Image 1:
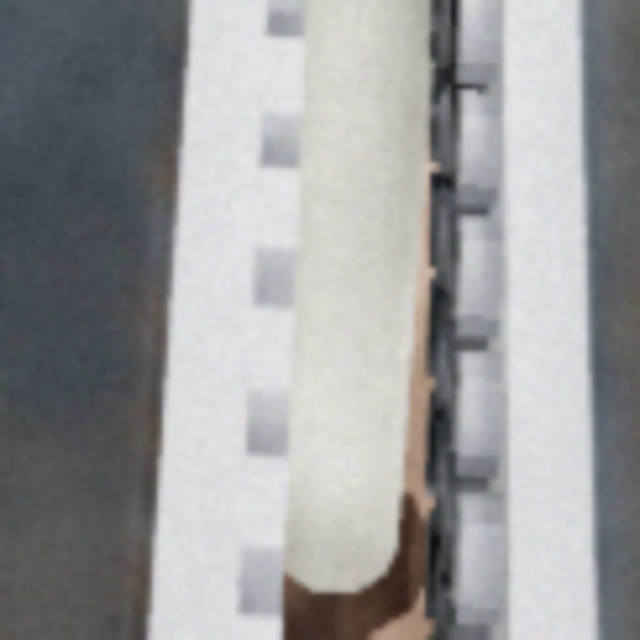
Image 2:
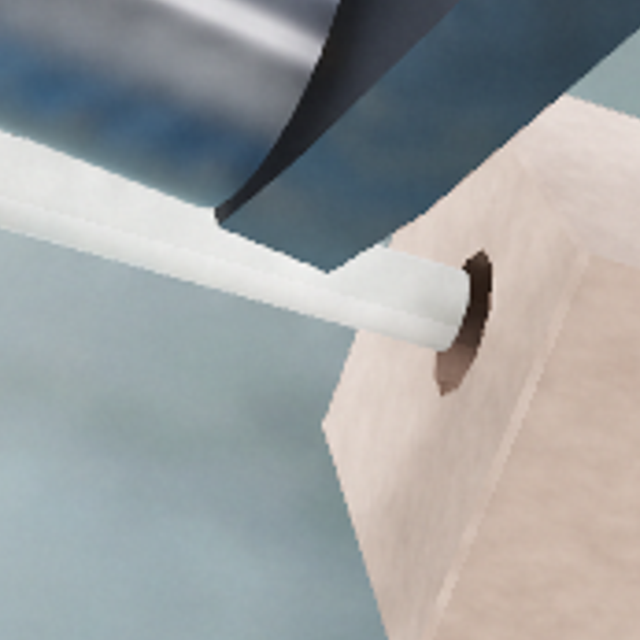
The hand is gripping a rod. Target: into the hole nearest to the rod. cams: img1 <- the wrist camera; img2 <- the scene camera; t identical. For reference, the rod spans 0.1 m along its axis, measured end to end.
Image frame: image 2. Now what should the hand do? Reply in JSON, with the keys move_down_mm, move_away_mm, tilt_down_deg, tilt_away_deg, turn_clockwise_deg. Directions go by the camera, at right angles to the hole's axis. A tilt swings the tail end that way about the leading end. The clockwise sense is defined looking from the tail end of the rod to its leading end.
{"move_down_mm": 0.5, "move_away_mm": -0.1, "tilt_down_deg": 1, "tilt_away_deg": -1, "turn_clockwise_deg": 0}

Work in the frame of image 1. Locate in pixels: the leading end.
[334, 541]

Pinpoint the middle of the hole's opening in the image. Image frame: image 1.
[323, 547]

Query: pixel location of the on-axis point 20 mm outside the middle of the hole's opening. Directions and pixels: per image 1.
[330, 232]

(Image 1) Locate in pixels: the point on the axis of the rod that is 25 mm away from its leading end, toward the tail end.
[356, 132]

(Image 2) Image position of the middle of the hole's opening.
[462, 323]

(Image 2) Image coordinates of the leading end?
[452, 311]

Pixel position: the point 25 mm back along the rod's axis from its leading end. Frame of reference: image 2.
[59, 197]

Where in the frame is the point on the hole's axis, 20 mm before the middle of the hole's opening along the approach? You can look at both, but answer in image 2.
[153, 237]

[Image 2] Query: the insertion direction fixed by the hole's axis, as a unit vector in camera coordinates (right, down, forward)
[0.89, 0.22, 0.40]

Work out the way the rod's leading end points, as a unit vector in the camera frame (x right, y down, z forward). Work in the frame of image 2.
[0.89, 0.24, 0.39]

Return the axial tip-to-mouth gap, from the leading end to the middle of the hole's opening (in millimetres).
1 mm

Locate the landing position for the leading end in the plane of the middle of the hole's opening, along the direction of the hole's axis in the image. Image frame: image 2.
[464, 314]

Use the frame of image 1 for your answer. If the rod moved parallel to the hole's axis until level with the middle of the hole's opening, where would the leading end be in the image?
[333, 553]
